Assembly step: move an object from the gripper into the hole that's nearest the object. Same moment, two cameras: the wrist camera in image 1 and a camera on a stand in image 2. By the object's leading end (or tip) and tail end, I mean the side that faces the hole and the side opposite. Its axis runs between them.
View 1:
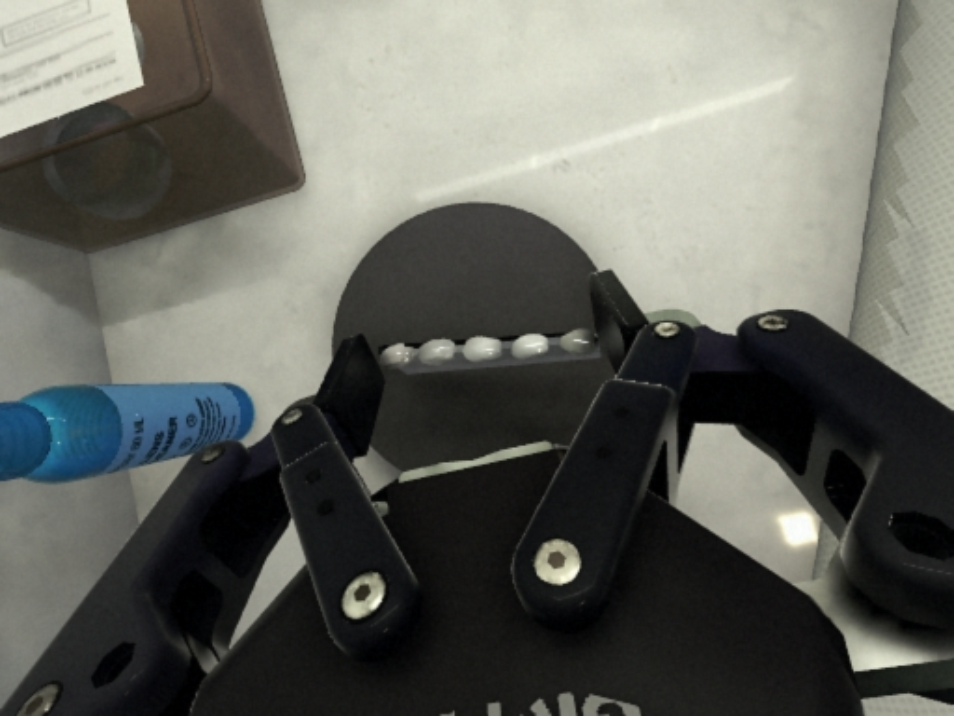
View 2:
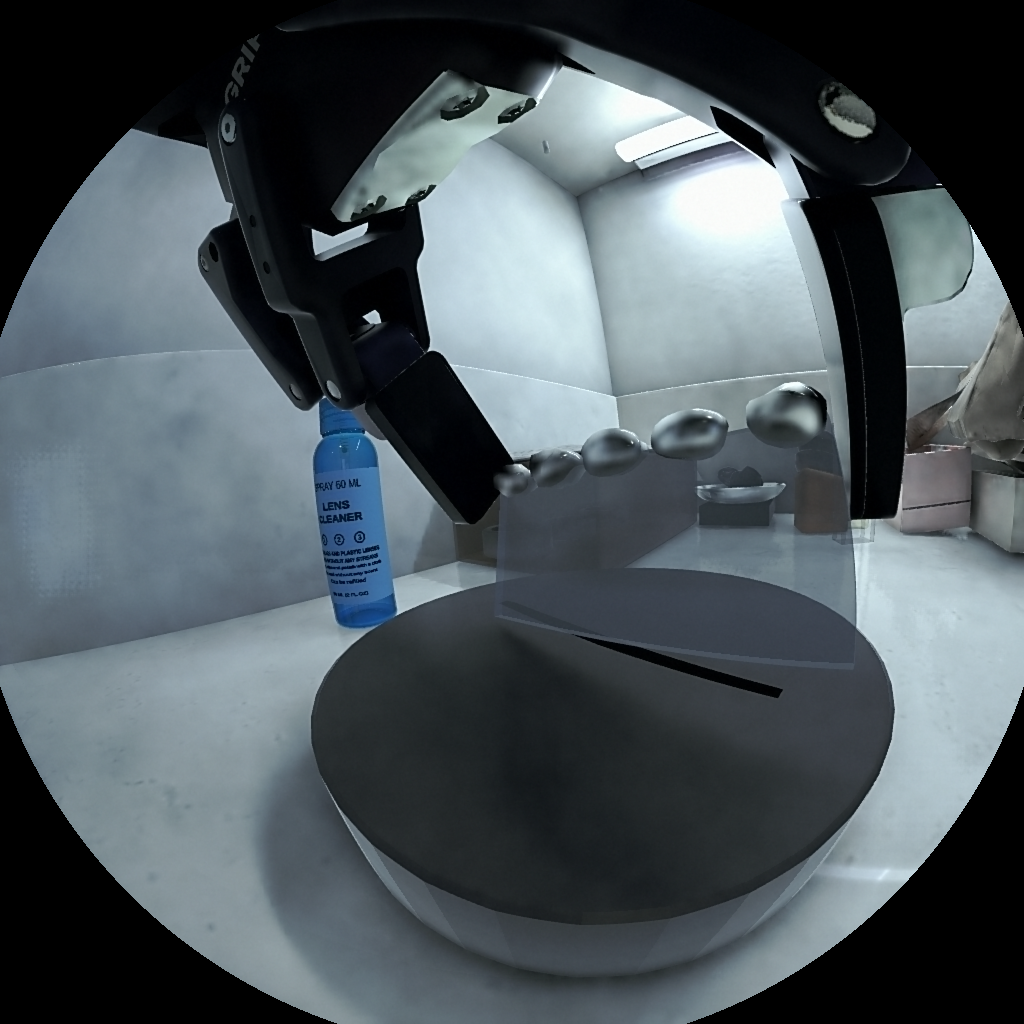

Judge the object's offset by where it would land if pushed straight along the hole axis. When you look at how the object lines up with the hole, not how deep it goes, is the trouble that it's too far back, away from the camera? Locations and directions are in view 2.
No

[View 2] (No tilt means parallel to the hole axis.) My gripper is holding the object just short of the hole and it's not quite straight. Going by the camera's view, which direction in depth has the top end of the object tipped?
Away from the camera

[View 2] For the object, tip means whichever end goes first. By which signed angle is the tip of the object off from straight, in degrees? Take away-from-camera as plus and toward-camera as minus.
-11°

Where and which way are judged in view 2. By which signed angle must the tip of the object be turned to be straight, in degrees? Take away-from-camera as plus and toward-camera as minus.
+11°

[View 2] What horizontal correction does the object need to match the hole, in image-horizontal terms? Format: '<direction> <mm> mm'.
left 3.0 mm

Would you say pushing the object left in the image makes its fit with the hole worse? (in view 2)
No

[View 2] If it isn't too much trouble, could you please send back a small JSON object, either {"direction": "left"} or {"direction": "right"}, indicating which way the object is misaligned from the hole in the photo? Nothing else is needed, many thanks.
{"direction": "right"}
